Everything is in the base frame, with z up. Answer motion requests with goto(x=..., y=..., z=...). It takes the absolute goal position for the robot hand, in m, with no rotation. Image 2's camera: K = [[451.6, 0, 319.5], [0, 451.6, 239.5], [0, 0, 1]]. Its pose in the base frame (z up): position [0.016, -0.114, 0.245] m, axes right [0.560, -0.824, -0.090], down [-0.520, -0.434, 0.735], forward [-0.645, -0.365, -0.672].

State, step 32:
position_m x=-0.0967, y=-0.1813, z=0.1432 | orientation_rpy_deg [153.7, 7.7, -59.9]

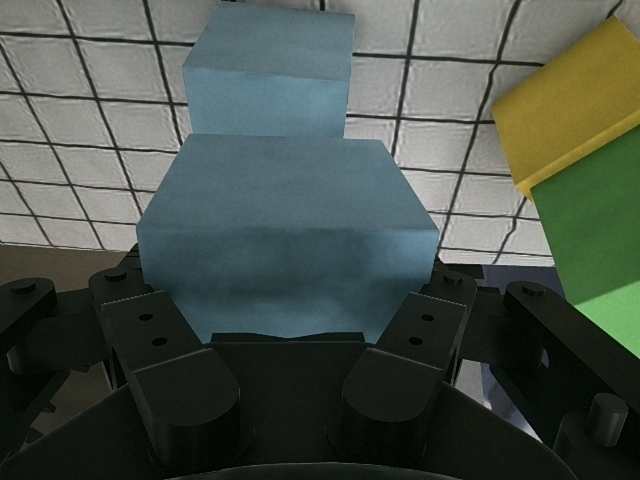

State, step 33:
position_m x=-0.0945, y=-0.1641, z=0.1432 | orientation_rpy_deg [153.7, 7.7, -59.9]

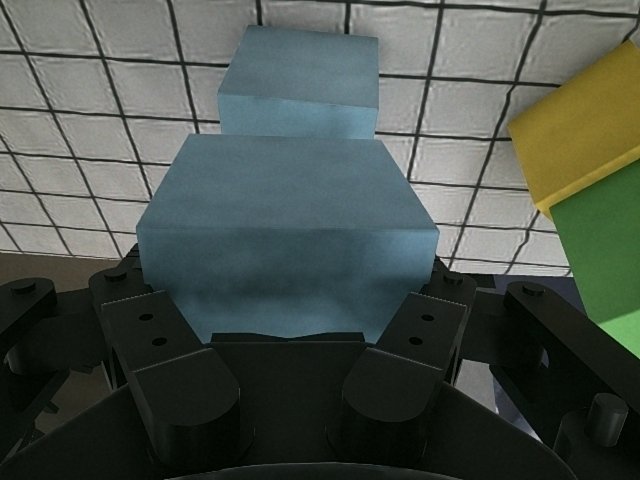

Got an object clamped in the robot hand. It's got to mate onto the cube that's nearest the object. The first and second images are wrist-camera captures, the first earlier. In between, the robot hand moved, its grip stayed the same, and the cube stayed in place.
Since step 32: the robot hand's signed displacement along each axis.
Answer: x=0.0022, y=0.0172, z=0.0000

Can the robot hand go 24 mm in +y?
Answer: goto(x=-0.0945, y=-0.1401, z=0.1432)

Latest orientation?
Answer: [153.7, 7.7, -59.9]
